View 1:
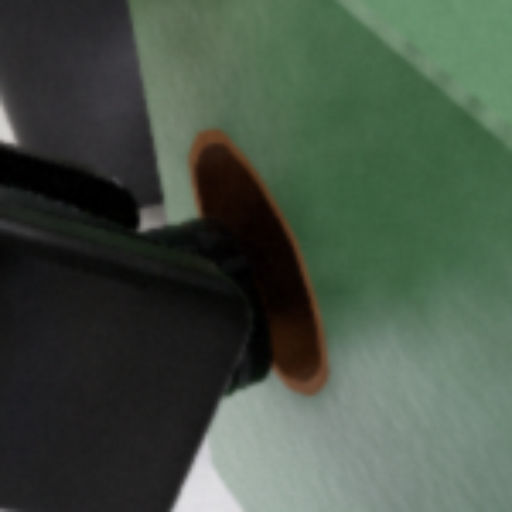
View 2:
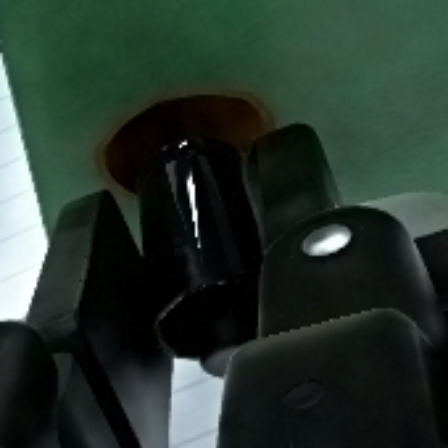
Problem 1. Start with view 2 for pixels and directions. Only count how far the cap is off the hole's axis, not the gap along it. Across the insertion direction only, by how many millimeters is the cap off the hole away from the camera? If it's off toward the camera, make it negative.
+3 mm
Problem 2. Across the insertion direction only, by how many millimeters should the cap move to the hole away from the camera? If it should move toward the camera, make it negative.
-3 mm
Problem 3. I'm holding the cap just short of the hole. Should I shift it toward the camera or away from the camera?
I should shift it toward the camera.
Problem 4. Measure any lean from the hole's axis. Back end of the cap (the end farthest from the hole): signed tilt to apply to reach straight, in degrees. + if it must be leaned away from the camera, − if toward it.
4.2°
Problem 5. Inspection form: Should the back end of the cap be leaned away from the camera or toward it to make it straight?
The back end should be leaned 4.2° away from the camera.
